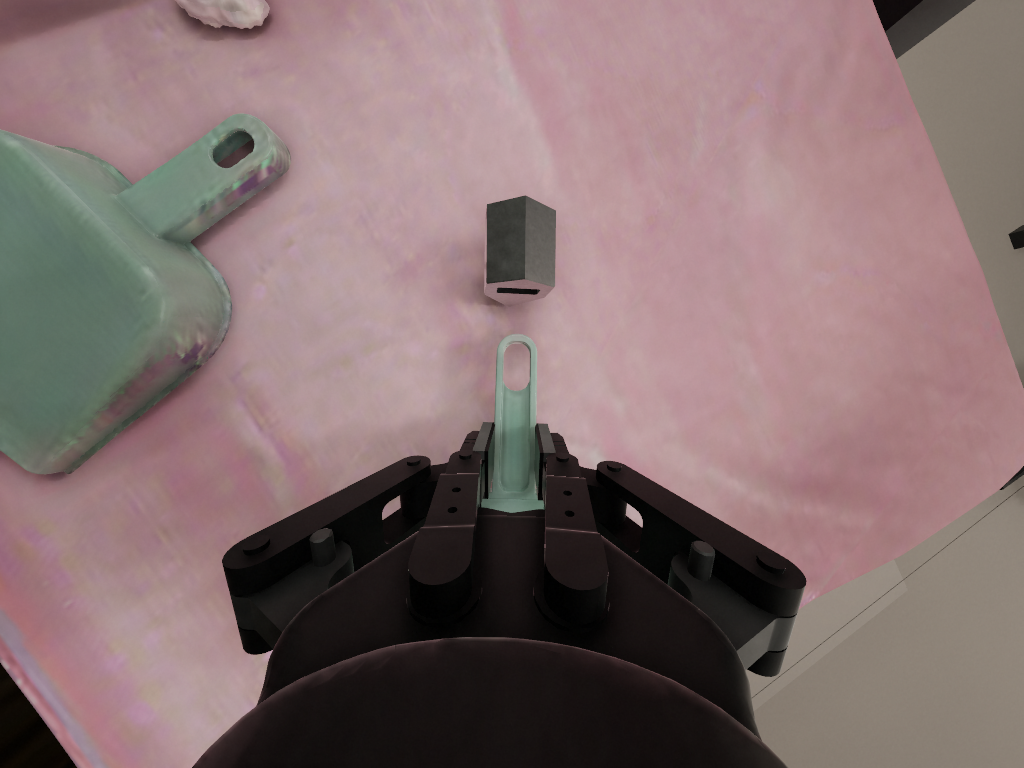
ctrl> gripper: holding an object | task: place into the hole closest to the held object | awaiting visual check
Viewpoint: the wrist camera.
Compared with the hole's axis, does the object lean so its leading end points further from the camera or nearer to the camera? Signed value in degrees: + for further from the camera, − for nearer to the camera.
2
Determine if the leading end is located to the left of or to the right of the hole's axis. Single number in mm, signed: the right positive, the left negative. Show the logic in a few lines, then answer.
Leading end at [517, 334], hole at [518, 291]
Gap along the axis ≈ 23.7 mm
Pushed straight in, it lands at [517, 289]
Its miss has a component of 0.3 px to the left
Scale that way ≈ 1.9 px/mm
Offset = 0.3 / 1.9 = 0.2 mm
Final answer: -0.2
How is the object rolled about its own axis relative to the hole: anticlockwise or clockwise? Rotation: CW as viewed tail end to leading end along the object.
anticlockwise
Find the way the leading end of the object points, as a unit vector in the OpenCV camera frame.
[0.02, -1.00, 0.02]
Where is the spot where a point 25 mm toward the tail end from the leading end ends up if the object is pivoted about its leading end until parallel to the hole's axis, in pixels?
[516, 382]
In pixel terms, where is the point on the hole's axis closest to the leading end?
[517, 335]
